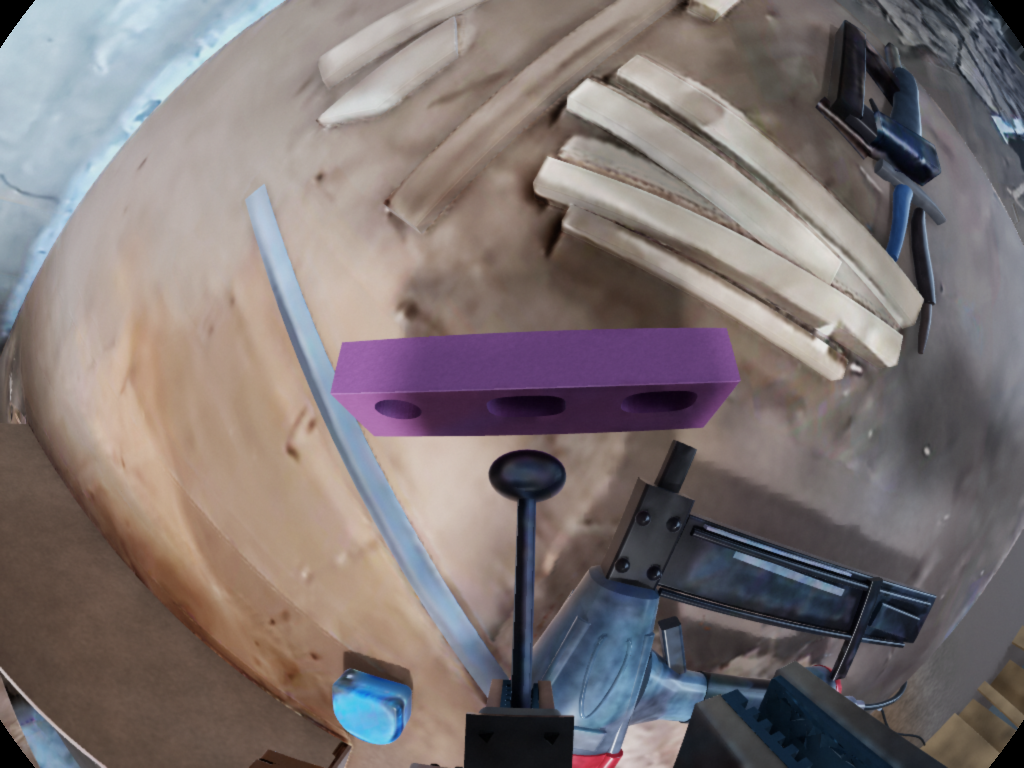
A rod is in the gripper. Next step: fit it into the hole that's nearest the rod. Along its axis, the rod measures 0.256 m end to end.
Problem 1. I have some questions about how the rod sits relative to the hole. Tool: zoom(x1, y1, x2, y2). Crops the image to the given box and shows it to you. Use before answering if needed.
zoom(340, 308, 800, 768)
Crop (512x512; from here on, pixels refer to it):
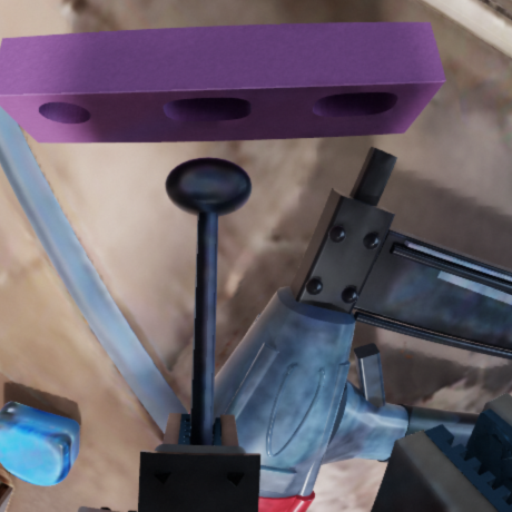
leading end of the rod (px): (208, 161)
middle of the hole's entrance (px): (207, 110)
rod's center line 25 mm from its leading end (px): (207, 213)
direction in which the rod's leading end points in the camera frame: [0.04, -0.85, 0.52]
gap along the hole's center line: 20 mm
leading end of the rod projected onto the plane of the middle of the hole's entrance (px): (208, 121)
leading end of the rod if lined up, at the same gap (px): (207, 152)
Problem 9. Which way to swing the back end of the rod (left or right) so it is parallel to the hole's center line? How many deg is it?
1° right
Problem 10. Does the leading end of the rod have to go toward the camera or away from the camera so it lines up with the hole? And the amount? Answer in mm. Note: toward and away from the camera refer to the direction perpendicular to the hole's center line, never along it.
13 mm toward
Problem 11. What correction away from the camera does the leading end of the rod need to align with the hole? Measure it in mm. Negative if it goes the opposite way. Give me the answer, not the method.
-13
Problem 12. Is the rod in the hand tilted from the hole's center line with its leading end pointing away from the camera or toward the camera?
away
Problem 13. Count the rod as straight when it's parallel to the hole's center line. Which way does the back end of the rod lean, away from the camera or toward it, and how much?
Toward the camera, 4 degrees.
